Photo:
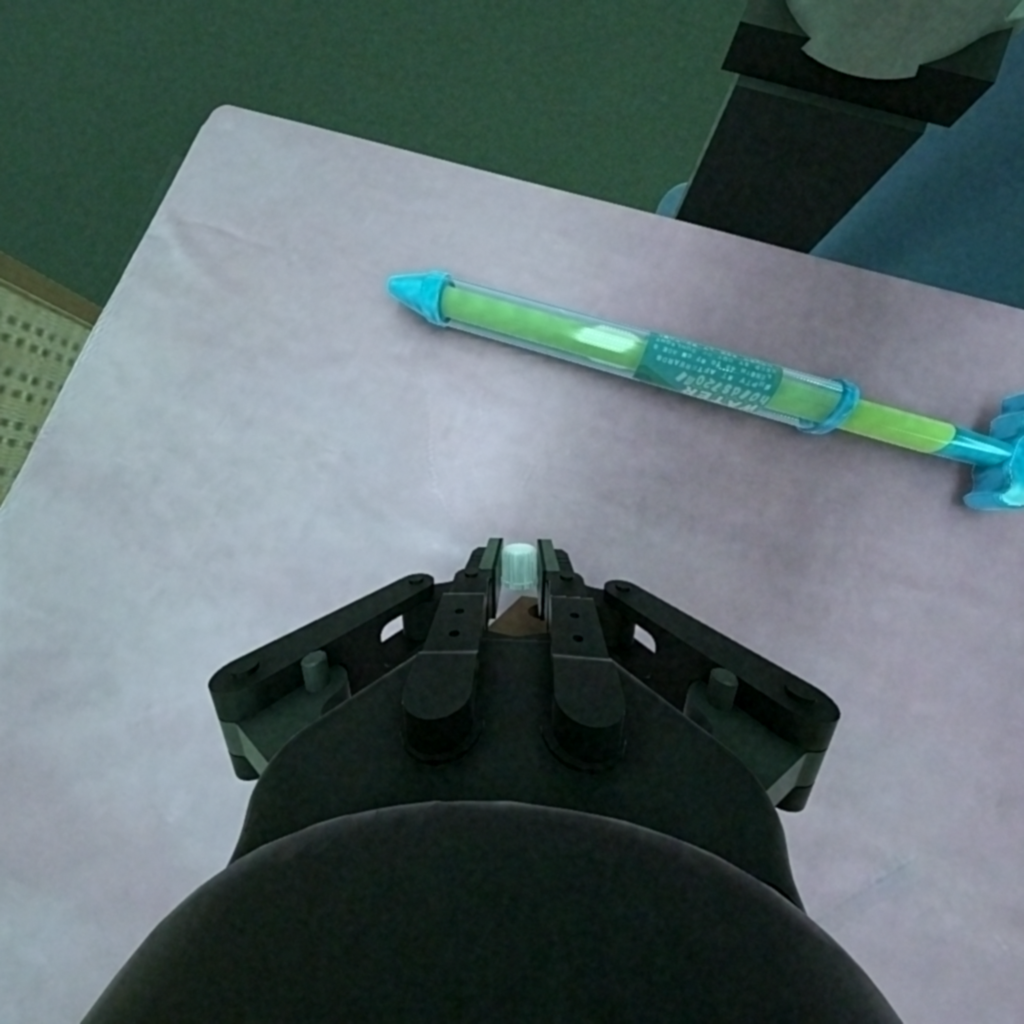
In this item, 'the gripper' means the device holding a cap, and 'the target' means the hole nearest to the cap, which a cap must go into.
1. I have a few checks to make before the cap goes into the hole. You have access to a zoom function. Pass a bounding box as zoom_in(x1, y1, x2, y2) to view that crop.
zoom_in(430, 490, 600, 660)
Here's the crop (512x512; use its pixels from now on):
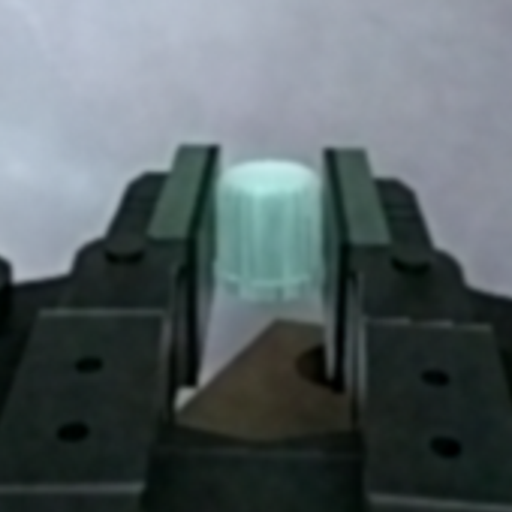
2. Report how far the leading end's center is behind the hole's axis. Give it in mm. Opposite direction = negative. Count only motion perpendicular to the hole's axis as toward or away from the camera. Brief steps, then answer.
Leading end at [269, 278], hole at [350, 363]
Gap along the axis ≈ 15.8 mm
Pushed straight in, it lands at [274, 374]
Its miss has a component of 8.9 px toward the viewer
Scale that way ≈ 2.72 px/mm
Offset = 8.9 / 2.72 = 3.3 mm
Final answer: -3.3
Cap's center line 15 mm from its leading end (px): [268, 186]
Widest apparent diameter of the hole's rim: 115 px
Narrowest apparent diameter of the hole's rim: 49 px
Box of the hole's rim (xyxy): [293, 340, 408, 390]
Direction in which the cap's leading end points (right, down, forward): [0.02, 0.98, 0.18]
